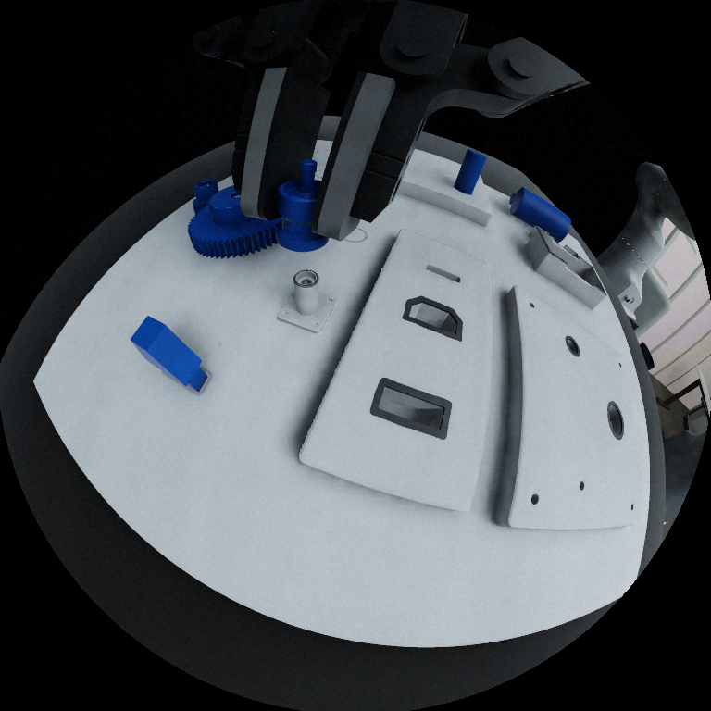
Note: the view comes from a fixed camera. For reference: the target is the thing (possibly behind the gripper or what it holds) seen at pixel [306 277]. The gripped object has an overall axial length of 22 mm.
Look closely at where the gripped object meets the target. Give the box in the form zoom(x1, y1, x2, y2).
zoom(220, 120, 430, 330)
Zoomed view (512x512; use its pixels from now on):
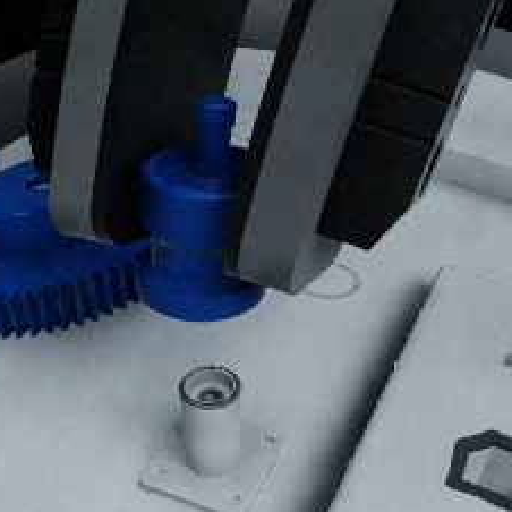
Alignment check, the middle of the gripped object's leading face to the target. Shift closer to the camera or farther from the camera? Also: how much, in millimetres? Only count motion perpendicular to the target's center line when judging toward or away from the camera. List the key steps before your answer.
Lower end at (201, 285), target at (210, 384)
Gap along the axis ≈ 17.0 mm
Pushed straight on, it lands at (205, 392)
Its miss has a component of 7.6 px closer to the camera
Scale that way ≈ 5.1 px/mm
Offset = 7.6 / 5.1 = 1.5 mm
So: farther, 1.5 mm
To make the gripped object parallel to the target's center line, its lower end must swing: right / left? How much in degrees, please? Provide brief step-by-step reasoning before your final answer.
Lower end at (201, 285)
20 mm back along its center line: (215, 120)
If it were straight, that would be at (200, 117)
The difference has a component of 14.6 px right
At about 10.88 px/mm, that's 14.6 / 10.88 = 1.3 mm
Its back end leans asin(1.3 / 20) = 4° that way, so its lower end points left
So: right, 4°
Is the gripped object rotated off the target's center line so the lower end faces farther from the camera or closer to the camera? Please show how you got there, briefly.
Lower end at (201, 285)
20 mm back along its center line: (215, 120)
If it were straight, that would be at (200, 117)
The difference has a component of 2.6 px closer to the camera
At about 3.02 px/mm, that's 2.6 / 3.02 = 0.9 mm
Its back end leans asin(0.9 / 20) = 3° that way, so its lower end points farther from the camera
So: farther
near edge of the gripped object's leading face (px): (201, 325)
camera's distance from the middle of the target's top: 8.2 cm
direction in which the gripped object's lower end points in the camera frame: [-0.19, 0.46, 0.87]
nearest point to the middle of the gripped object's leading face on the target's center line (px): (207, 277)
